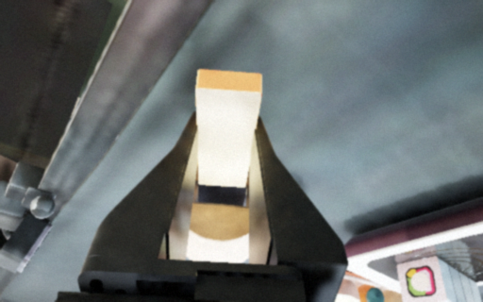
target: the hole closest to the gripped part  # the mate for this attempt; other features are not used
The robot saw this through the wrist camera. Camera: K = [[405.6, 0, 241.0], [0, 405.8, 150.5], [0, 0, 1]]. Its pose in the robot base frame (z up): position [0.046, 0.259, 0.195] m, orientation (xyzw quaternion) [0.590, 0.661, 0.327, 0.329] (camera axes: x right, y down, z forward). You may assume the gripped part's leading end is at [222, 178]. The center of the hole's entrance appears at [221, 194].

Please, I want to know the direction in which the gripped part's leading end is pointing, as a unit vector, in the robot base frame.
[1.00, 0.01, -0.03]
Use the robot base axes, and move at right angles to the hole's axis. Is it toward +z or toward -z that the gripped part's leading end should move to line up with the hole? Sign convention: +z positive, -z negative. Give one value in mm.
4
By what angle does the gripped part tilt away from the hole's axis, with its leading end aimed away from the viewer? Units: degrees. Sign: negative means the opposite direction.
2.0
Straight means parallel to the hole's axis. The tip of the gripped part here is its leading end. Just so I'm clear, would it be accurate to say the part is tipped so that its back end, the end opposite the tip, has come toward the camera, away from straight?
Yes
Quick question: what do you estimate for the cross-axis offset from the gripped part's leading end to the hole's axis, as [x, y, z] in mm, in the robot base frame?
[0.0, 0.4, 4.3]
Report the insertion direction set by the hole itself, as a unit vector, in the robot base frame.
[1.00, 0.00, 0.00]
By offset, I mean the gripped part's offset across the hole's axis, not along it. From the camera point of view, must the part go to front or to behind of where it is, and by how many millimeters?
To front, 4 mm
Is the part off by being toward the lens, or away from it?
Away from the lens, 4 mm.
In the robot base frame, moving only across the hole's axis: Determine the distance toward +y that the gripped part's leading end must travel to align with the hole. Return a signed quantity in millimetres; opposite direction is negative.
0
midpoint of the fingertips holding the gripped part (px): [228, 125]
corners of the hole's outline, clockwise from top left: [198, 182], [247, 186], [246, 206], [195, 201]
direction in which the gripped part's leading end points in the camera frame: [-0.07, 0.54, 0.84]
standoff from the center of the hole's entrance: 9 mm
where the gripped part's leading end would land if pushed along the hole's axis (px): [221, 187]
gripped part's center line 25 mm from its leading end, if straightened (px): [225, 151]
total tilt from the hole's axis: 2.1 deg
